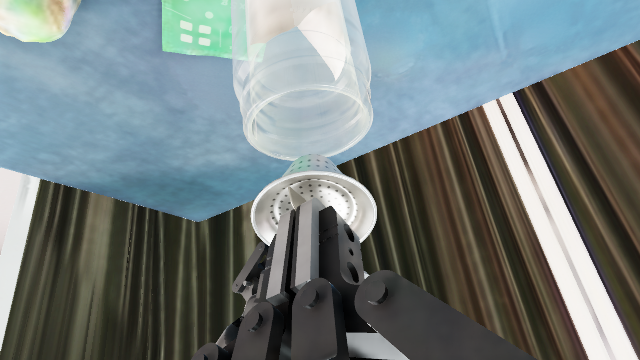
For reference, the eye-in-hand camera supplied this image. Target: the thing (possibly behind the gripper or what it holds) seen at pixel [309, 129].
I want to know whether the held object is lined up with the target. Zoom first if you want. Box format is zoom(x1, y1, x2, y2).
zoom(170, 30, 400, 260)
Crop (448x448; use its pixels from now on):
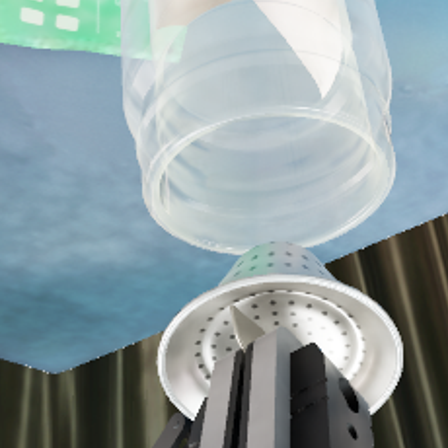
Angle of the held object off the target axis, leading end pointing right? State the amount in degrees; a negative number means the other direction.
+3
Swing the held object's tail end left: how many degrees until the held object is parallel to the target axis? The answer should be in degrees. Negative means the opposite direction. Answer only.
-3
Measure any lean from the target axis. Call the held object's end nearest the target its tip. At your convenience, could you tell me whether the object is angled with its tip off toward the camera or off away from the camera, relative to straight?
Away
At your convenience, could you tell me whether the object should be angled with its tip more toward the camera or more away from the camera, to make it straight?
Toward
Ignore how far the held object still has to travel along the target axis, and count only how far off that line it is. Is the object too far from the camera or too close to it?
Too far from the camera, by 7 mm.
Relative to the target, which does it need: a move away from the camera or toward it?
toward
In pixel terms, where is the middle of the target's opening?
[271, 193]
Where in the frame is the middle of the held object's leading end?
[277, 278]
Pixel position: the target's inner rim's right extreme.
[382, 179]
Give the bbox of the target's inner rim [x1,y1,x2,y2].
[158, 118, 381, 250]
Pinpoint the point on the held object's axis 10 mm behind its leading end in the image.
[278, 309]
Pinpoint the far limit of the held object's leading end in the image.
[281, 313]
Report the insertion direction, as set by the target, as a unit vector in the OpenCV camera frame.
[-0.12, -0.89, 0.45]
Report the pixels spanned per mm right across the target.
4.5
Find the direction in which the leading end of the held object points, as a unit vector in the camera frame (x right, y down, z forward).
[-0.04, -0.66, 0.75]
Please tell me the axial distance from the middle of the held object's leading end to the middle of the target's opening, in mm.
17
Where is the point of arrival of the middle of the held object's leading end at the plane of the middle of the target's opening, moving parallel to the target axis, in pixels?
[269, 212]
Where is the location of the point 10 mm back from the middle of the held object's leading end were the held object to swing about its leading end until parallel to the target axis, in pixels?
[283, 319]
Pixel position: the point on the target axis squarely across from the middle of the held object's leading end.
[280, 261]
